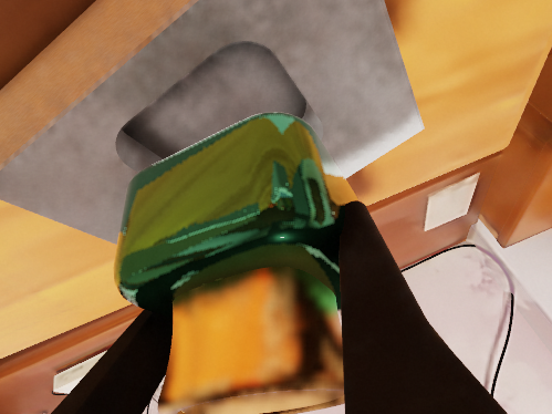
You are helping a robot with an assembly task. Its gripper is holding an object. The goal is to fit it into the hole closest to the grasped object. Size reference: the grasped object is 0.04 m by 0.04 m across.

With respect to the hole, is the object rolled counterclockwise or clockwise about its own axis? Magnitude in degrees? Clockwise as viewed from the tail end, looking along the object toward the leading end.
2° clockwise
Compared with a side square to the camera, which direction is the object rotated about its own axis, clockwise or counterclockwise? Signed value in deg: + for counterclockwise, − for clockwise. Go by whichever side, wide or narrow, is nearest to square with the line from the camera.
29
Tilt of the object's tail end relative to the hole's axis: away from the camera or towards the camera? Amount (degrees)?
1° away
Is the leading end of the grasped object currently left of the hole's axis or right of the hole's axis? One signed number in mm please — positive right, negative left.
0.3
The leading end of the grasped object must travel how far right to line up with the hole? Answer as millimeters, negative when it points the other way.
-0.3
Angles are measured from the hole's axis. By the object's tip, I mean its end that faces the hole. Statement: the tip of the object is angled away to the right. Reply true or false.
true
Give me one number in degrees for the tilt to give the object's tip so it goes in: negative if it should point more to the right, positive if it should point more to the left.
+13°
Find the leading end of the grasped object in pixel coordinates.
(249, 193)
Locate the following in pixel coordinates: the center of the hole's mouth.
(229, 143)
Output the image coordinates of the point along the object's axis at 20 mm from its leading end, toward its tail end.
(256, 279)
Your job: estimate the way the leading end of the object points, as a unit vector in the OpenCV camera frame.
[-0.10, -0.81, 0.57]
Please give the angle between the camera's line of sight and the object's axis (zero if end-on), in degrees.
53
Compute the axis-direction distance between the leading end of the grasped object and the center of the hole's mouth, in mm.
16.8
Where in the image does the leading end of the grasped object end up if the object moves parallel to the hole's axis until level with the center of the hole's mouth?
(230, 142)
